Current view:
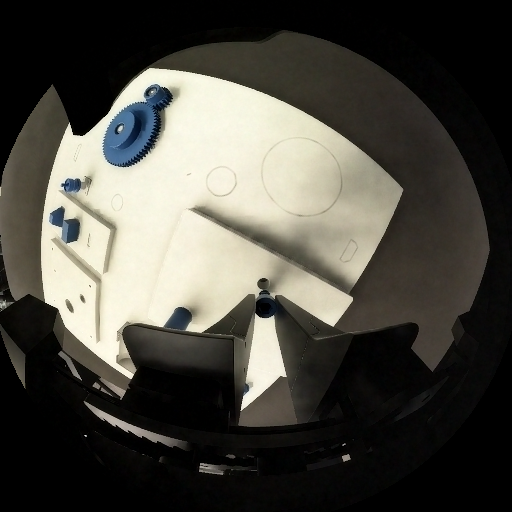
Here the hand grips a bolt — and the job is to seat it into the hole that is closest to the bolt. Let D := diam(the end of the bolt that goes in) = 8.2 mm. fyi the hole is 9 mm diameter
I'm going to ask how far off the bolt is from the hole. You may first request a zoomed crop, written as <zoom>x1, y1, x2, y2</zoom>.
<zoom>220, 240, 320, 340</zoom>
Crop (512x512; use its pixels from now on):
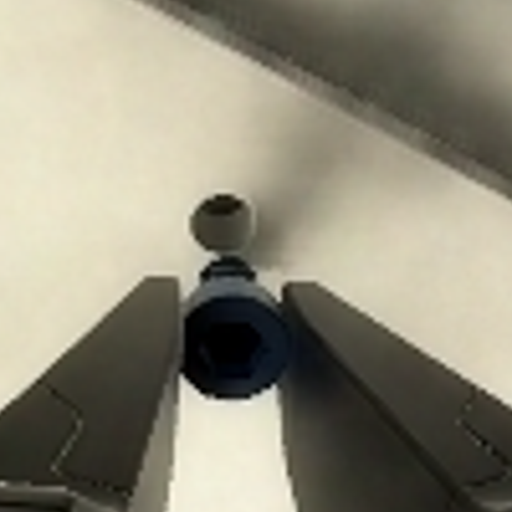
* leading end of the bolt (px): [227, 283]
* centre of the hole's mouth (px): [223, 225]
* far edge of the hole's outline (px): [225, 254]
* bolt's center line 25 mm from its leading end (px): [231, 340]
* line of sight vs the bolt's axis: 15 degrees
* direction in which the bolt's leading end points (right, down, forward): [0.02, -0.05, 1.00]
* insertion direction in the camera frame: [0.00, -0.25, 0.97]
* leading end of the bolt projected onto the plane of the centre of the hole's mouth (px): [225, 267]
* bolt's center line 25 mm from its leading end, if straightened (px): [235, 379]
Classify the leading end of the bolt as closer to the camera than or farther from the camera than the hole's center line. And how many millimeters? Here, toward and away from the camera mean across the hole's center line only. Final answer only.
farther, 6.6 mm
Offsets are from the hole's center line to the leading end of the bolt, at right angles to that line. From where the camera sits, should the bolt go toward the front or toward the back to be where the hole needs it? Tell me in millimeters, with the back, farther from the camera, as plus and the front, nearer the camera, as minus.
-6.6 mm
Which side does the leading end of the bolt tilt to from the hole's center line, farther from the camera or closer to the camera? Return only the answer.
farther
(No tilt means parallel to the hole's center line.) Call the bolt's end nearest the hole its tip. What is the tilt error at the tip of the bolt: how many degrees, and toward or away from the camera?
11° away from the camera
